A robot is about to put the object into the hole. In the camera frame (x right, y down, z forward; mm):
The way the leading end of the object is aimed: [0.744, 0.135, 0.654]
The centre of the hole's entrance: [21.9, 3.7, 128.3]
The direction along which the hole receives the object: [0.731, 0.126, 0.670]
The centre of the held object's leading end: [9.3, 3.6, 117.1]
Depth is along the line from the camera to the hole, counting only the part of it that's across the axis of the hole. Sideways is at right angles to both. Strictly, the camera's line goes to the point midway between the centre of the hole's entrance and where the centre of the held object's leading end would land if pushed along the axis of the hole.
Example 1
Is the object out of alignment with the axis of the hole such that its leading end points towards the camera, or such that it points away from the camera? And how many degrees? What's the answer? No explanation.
Towards, 1.2°

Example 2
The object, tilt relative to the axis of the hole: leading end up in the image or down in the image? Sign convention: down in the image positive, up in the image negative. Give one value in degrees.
0.4

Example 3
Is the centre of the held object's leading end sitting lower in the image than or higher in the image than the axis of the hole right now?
Lower
